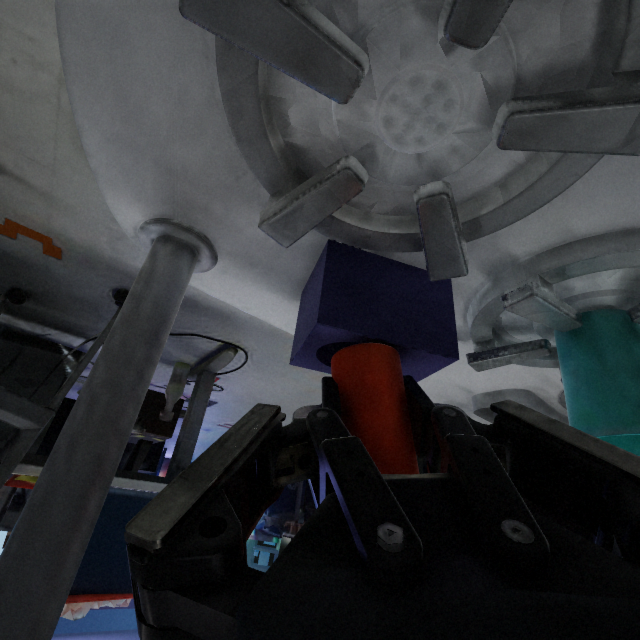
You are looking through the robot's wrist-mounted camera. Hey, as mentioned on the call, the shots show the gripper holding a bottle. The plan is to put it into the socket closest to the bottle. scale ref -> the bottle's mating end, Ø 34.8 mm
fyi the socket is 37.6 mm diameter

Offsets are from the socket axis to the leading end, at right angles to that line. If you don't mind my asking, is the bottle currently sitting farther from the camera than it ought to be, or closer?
closer
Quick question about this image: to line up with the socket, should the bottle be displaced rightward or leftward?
It should be displaced leftward.
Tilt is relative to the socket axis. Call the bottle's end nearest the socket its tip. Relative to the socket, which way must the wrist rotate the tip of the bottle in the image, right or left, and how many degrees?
Right, 8 degrees
